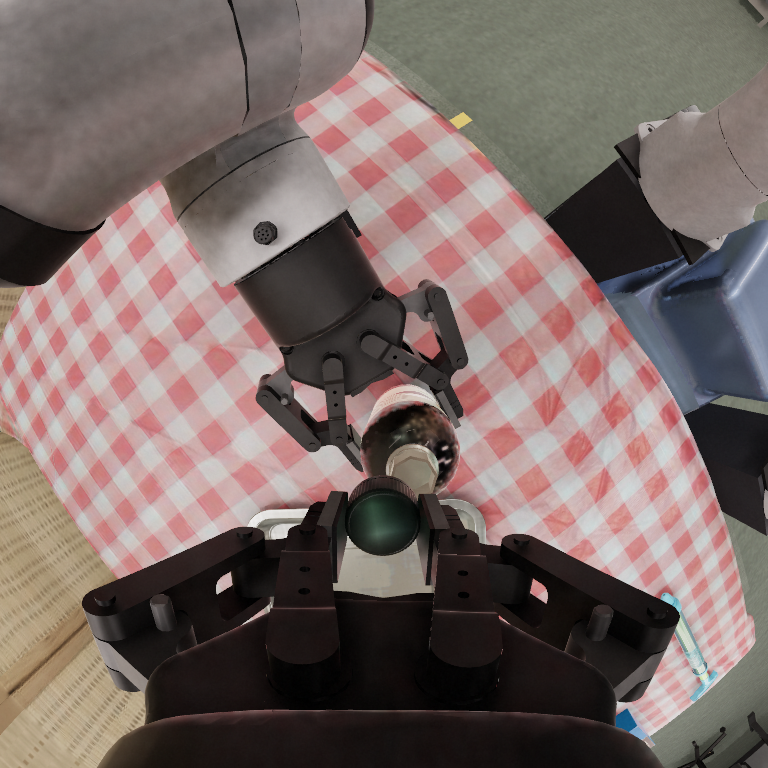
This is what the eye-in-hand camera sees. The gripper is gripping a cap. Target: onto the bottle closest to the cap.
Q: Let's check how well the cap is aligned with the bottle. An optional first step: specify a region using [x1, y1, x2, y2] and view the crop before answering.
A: [310, 430, 470, 590]
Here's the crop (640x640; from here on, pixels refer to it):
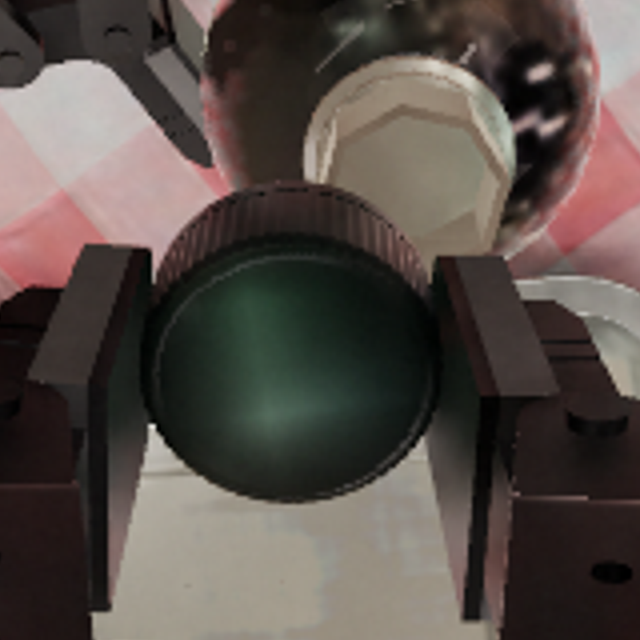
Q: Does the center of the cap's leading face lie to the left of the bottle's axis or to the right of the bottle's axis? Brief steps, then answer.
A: Leading end at (291, 311), bottle at (414, 196)
Gap along the axis ≈ 33.1 mm
Pushed straight on, it lands at (300, 207)
Its miss has a component of 113.9 px to the left
Scale that way ≈ 7.95 px/mm
Offset = 113.9 / 7.95 = 14.3 mm
Answer: Left
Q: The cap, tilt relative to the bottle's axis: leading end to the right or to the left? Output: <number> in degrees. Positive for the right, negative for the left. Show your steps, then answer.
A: Leading end at (291, 311)
10 mm back along its center line: (291, 349)
If it were straight, that would be at (288, 350)
The difference has a component of 3.2 px to the right
At about 10.06 px/mm, that's 3.2 / 10.06 = 0.3 mm
Its back end leans asin(0.3 / 10) = 2° that way, so its leading end points to the left
Answer: -2
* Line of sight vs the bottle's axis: 19°
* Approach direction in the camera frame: [0.03, -0.09, 1.00]
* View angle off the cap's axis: 23°
